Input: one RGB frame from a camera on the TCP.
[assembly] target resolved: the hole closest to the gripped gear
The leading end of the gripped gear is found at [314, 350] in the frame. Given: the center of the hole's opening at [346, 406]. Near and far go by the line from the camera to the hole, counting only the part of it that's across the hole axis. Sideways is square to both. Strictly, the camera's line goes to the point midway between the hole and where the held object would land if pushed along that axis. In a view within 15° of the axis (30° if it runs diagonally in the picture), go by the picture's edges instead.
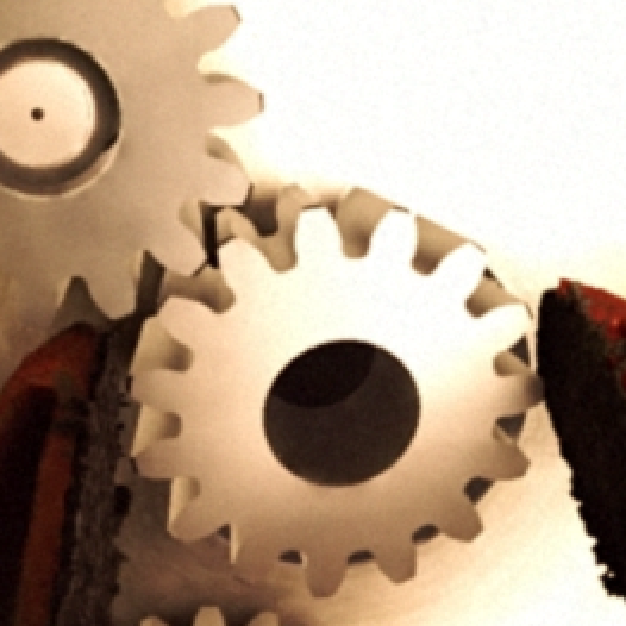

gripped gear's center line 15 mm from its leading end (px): [329, 385]
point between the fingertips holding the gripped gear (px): [334, 386]
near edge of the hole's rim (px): [269, 237]
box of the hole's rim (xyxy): [153, 220, 528, 567]
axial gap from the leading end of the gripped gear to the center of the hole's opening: 4 mm
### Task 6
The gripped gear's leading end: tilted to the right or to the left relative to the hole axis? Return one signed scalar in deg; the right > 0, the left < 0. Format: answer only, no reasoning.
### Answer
0
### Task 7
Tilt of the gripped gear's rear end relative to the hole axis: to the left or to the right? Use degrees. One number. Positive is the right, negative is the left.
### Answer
0
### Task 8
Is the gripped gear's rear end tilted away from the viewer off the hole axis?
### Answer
no
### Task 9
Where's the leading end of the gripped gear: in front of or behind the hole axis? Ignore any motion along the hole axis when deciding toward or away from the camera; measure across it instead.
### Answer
in front
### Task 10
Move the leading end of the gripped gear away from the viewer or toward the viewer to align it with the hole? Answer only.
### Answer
away
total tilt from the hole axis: 5 deg
